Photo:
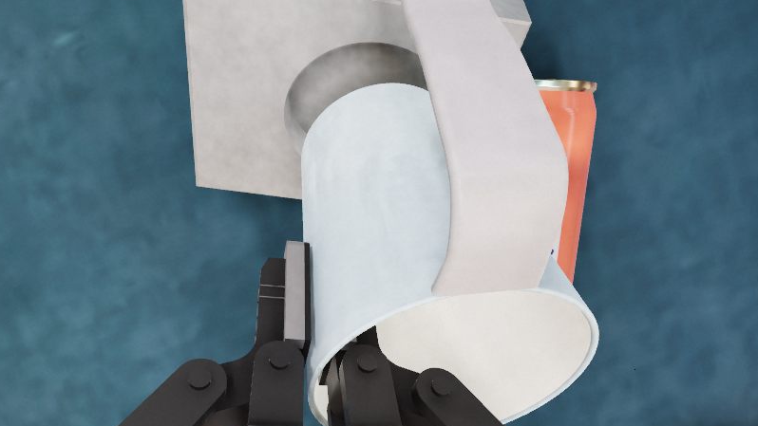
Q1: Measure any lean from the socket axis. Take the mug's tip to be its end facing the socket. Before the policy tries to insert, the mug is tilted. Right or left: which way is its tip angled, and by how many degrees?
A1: Left, 10 degrees
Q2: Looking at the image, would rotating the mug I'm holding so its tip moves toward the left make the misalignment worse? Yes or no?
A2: Yes
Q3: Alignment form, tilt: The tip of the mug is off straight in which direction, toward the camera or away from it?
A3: The tip is off straight by 2° away from the camera.
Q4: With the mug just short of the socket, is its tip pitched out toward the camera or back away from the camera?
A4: Back away from the camera
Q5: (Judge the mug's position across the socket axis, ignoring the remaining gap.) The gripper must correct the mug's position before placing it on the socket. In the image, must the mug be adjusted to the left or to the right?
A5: To the left
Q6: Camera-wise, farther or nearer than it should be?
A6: Farther
